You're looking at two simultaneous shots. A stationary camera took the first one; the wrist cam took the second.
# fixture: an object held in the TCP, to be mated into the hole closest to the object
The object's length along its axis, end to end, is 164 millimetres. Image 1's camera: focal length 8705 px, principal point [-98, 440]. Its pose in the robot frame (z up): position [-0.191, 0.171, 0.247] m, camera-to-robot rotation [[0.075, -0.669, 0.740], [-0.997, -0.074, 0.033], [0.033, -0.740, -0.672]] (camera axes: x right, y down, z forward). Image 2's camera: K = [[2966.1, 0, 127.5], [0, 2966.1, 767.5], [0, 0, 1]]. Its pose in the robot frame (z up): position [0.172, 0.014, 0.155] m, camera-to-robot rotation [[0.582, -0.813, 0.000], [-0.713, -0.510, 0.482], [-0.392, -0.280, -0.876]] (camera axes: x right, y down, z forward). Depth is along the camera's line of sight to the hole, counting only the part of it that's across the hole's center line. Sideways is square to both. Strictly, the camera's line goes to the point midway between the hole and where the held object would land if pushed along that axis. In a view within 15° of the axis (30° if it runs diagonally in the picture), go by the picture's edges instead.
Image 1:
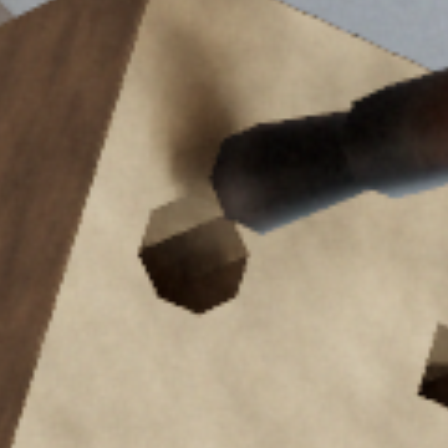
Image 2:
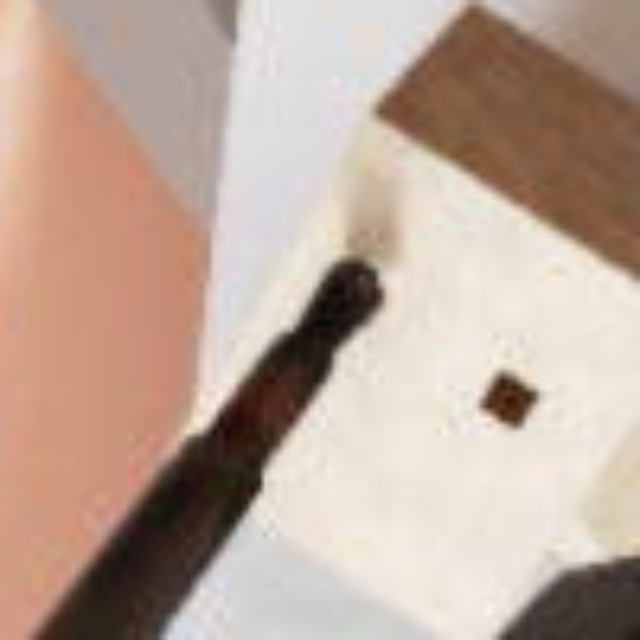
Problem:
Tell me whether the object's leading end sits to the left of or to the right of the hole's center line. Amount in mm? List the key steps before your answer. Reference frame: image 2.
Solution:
Leading end at [355, 285], hole at [348, 298]
Gap along the axis ≈ 5.8 mm
Pushed straight in, it lands at [367, 269]
Its miss has a component of 18.3 px to the right
Scale that way ≈ 9.37 px/mm
Offset = 18.3 / 9.37 = 2.0 mm
=> 2.0 mm right
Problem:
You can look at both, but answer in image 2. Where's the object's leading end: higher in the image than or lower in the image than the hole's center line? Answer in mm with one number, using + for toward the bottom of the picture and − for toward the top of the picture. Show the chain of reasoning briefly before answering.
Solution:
Leading end at [355, 285], hole at [348, 298]
Gap along the axis ≈ 5.8 mm
Pushed straight in, it lands at [367, 269]
Its miss has a component of 31.3 px toward the top of the picture
Scale that way ≈ 9.23 px/mm
Offset = 31.3 / 9.23 = 3.4 mm
=> -3.4
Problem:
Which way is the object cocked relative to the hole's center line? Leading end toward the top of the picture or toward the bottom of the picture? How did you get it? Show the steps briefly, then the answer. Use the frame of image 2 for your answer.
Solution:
Leading end at [355, 285]
50 mm back along its center line: [207, 487]
If it were straight, that would be at [226, 452]
The difference has a component of 38.1 px toward the bottom of the picture
At about 10.58 px/mm, that's 38.1 / 10.58 = 3.6 mm
Its back end leans asin(3.6 / 50) = 4° that way, so its leading end points toward the top of the picture
=> up
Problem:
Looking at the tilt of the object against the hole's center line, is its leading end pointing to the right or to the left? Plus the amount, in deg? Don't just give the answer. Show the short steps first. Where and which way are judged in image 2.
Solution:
Leading end at [355, 285]
50 mm back along its center line: [207, 487]
If it were straight, that would be at [226, 452]
The difference has a component of 18.6 px to the left
At about 10.95 px/mm, that's 18.6 / 10.95 = 1.7 mm
Its back end leans asin(1.7 / 50) = 2° that way, so its leading end points to the right
=> 2° right
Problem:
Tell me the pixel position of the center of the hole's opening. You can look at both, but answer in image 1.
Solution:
[193, 254]
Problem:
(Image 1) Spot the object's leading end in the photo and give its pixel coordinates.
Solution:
[252, 181]
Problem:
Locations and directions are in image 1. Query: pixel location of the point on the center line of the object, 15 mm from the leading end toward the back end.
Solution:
[356, 152]
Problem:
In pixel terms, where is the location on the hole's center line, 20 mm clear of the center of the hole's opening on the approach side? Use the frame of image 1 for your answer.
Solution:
[336, 193]
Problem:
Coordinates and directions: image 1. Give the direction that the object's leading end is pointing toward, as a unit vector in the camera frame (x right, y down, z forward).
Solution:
[-0.39, 0.09, 0.92]
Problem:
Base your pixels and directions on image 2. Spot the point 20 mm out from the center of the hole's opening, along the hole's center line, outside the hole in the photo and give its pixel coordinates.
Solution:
[302, 358]
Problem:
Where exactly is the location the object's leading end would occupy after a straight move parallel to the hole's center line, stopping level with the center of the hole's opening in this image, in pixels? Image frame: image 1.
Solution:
[212, 199]
